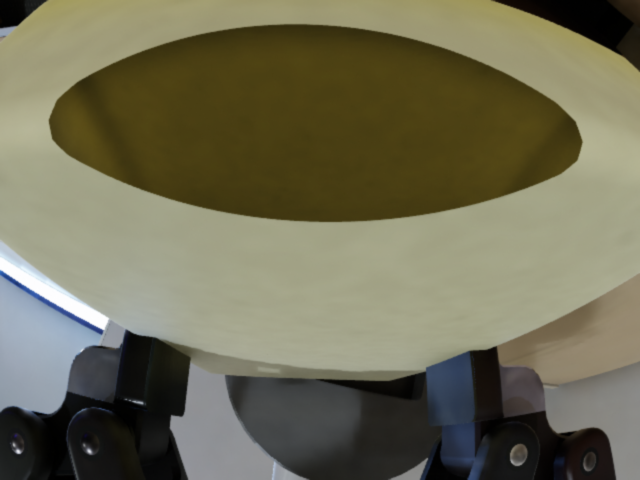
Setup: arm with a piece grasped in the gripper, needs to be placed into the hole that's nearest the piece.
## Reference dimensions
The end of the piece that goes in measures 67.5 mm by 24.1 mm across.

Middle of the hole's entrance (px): [355, 358]

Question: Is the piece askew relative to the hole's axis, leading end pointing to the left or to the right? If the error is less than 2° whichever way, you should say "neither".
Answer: neither

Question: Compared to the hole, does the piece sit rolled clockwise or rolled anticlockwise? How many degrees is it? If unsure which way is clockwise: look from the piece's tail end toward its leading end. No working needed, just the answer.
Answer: 13.0° anticlockwise

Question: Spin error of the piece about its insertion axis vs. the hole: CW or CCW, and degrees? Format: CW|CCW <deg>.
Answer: CCW 13.0
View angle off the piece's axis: 10.1°
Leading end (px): [301, 348]
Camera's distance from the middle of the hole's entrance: 15.8 cm

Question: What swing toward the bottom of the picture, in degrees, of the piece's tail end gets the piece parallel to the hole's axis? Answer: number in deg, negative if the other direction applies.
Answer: -1.0
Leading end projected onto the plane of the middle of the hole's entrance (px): [299, 362]
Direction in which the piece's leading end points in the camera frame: [-0.08, 0.48, 0.87]

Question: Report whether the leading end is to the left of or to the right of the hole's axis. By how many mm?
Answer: 25.9 mm left
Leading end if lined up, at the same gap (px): [371, 343]

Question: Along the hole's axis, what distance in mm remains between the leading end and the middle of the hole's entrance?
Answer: Unclear when looking along the axis: about 20 to 37 mm. A look from the side would settle it.

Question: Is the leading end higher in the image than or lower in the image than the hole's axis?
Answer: Lower

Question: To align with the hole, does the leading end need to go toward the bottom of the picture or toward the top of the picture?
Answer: Up
